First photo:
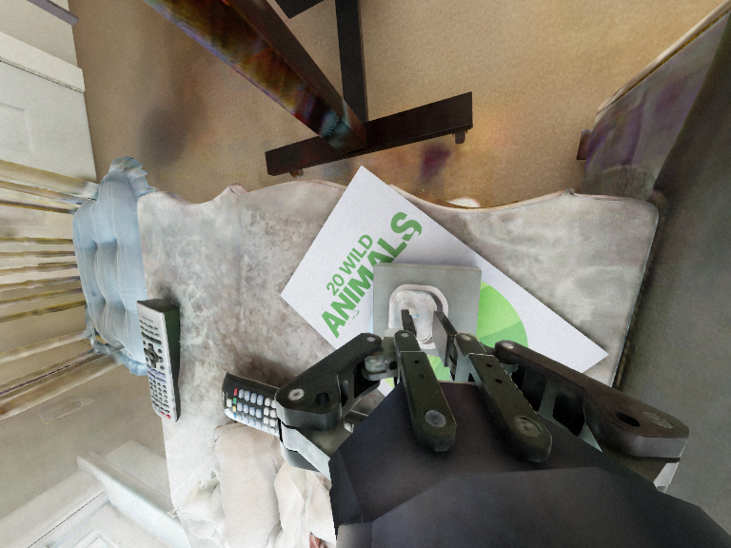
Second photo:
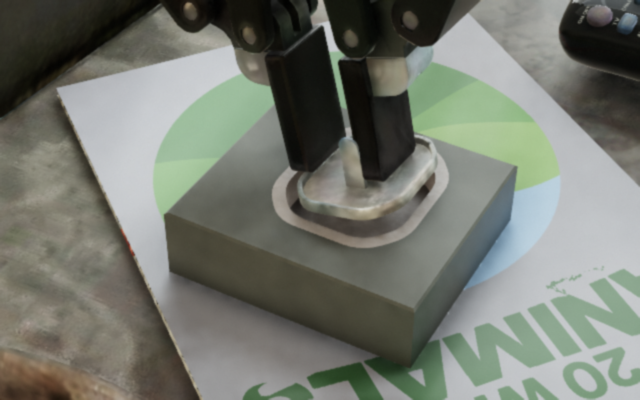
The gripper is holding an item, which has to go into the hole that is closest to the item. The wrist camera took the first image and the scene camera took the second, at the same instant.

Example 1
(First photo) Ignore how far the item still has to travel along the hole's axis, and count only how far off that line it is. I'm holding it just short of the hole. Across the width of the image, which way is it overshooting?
To the left.
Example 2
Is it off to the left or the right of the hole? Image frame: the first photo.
left
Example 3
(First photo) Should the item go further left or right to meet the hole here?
right
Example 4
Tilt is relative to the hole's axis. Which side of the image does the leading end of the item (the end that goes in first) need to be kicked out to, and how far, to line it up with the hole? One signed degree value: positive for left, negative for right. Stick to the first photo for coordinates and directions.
-13°
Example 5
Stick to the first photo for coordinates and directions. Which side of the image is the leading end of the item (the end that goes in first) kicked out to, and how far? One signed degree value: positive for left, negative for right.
13°
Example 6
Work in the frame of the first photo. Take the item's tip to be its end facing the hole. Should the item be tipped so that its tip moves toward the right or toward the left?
Its tip should move toward the right.
